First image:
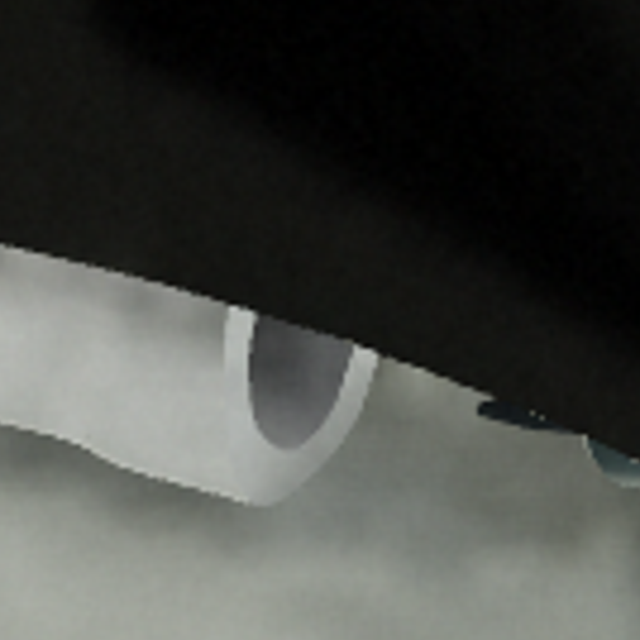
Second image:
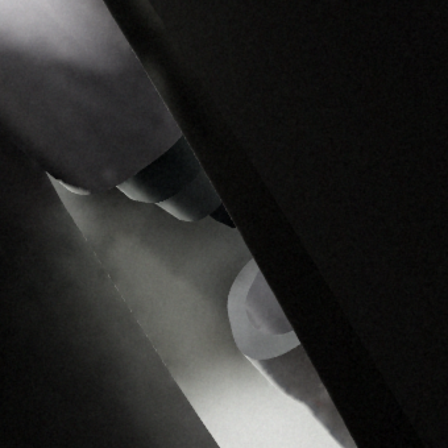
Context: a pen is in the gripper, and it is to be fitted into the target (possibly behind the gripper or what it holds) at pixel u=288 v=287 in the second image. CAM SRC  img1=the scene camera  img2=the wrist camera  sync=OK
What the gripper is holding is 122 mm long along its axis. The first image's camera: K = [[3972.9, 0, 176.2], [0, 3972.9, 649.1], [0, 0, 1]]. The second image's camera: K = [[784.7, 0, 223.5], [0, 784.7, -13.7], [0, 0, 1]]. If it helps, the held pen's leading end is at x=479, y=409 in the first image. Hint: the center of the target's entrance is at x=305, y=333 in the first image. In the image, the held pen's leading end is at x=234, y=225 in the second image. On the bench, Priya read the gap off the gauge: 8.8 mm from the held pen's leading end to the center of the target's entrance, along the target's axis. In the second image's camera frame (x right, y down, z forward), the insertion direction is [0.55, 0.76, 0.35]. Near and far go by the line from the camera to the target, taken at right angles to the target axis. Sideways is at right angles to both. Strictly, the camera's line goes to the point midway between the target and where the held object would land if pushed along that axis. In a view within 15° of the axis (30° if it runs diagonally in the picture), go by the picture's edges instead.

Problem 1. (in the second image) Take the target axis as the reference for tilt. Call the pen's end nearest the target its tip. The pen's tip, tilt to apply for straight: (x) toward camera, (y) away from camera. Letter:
x
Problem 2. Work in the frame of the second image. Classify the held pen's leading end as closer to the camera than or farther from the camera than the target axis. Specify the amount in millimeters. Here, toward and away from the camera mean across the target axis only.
2.8 mm farther
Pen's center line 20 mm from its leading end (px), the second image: x=134, y=123
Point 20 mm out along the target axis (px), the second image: x=185, y=163
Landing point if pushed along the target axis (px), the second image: x=276, y=276
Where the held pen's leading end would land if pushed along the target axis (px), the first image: x=317, y=372
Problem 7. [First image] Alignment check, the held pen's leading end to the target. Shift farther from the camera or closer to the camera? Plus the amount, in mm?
2.2 mm closer
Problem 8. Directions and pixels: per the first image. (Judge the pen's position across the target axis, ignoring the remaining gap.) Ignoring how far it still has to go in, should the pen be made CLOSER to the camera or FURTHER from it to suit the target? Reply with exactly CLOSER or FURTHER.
CLOSER
